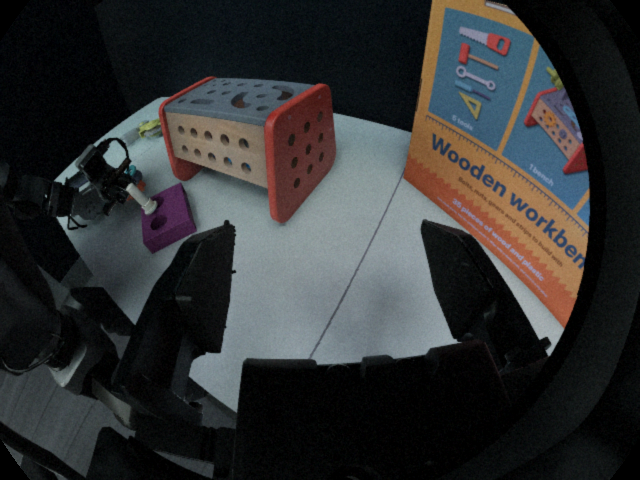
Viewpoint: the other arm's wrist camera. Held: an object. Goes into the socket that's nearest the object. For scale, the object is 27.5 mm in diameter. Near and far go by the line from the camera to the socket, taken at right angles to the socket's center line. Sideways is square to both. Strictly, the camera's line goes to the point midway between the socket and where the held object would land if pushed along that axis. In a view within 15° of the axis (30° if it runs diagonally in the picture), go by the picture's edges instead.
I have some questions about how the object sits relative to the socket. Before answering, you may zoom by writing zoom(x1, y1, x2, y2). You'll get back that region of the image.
zoom(90, 150, 190, 250)
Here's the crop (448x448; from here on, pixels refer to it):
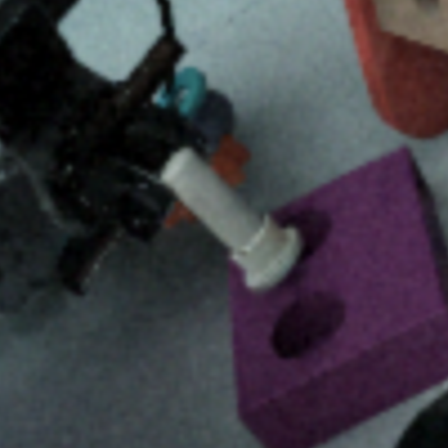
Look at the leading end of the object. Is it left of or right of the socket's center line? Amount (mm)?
left, 11.4 mm
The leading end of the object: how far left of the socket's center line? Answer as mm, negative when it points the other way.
+11.4
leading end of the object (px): (279, 265)
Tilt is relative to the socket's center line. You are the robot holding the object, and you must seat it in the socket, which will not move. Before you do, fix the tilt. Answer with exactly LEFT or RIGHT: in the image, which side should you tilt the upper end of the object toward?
RIGHT
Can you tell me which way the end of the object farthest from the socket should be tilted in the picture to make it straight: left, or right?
Right
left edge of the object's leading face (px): (255, 293)
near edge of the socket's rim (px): (309, 256)
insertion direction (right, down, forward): [0.03, 0.60, 0.80]
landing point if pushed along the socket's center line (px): (283, 271)
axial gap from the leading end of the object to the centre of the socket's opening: 3.0 mm
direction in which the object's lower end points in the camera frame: [0.31, 0.54, 0.78]
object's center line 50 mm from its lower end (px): (189, 177)
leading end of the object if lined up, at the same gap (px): (293, 232)
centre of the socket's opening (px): (297, 237)
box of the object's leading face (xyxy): [254, 235, 305, 295]
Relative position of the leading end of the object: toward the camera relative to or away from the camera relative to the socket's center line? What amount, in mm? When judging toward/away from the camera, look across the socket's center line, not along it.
Can't tell exactly from this view: somewhere between 19.0 mm toward and 6.0 mm toward. I'd look again from closer, or from another side.
